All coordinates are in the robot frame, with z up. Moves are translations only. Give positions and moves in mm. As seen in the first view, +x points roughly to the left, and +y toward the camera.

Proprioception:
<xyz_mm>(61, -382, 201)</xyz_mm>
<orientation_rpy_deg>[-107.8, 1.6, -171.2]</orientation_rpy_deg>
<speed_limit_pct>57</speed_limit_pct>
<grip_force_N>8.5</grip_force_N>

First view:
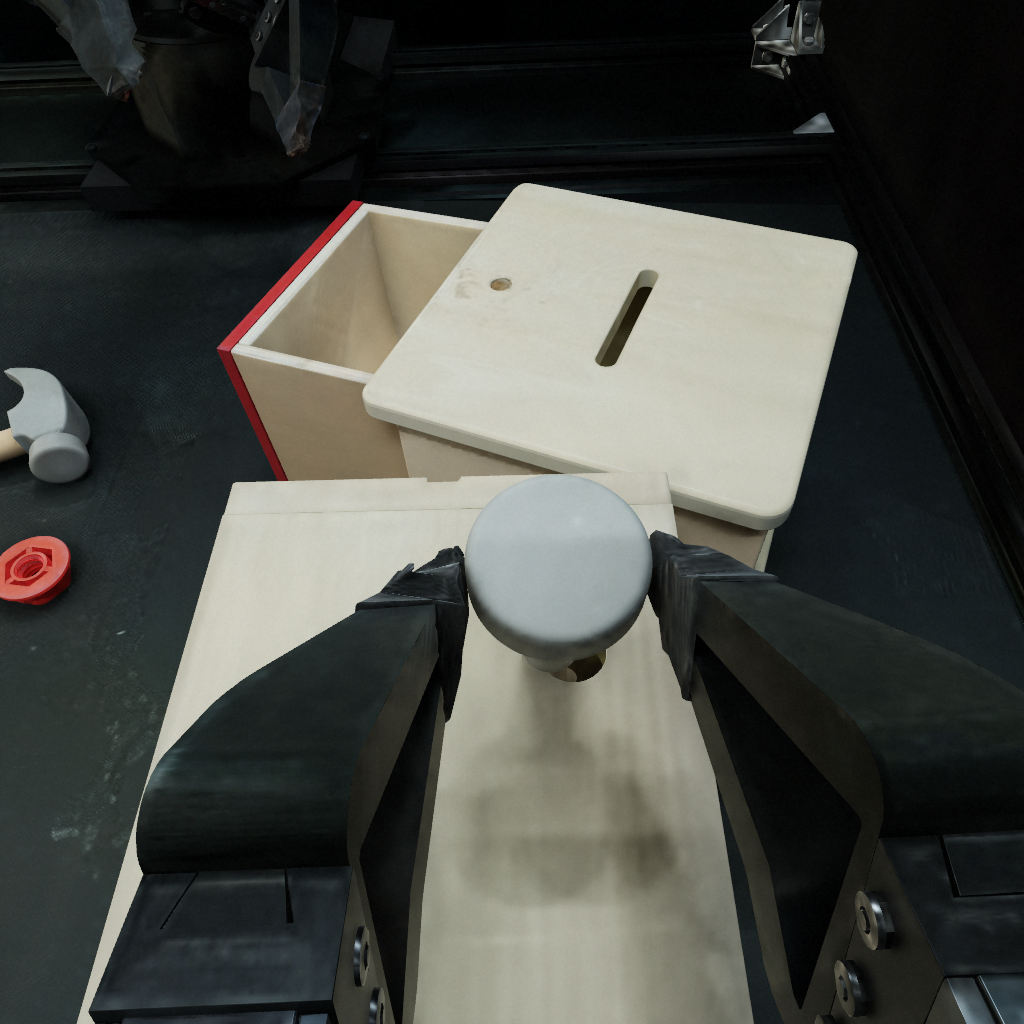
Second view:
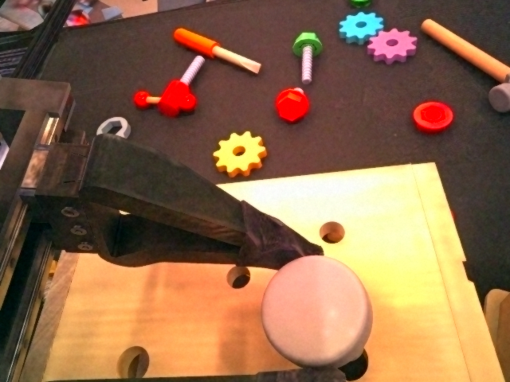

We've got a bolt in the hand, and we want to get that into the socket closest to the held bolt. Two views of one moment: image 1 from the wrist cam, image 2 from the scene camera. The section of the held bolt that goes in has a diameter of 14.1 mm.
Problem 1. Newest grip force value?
8.5 N
